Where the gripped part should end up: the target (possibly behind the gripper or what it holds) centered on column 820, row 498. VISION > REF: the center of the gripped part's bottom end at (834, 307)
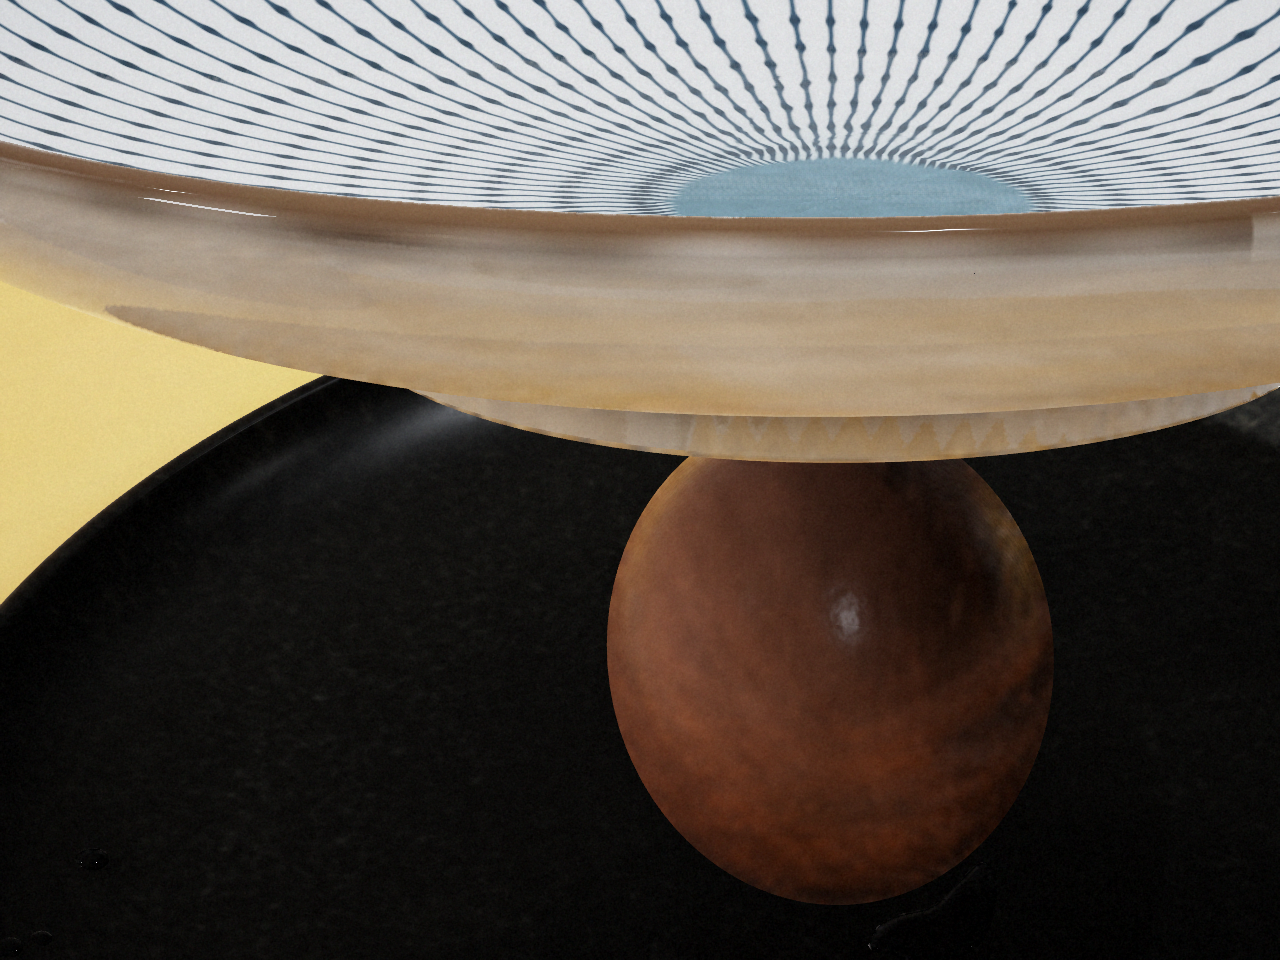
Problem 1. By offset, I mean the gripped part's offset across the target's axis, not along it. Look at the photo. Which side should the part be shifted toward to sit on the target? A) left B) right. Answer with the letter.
A
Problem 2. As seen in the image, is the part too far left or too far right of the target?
Too far right
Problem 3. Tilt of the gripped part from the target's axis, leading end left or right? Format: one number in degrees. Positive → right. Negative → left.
-4
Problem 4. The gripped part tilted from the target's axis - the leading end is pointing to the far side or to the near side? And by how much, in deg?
Near side, 16°
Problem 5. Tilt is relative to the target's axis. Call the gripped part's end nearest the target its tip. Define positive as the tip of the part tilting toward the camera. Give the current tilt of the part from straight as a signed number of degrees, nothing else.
16
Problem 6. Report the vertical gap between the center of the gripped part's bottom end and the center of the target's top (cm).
2.1 cm
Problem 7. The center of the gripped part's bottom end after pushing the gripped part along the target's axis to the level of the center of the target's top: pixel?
(842, 496)
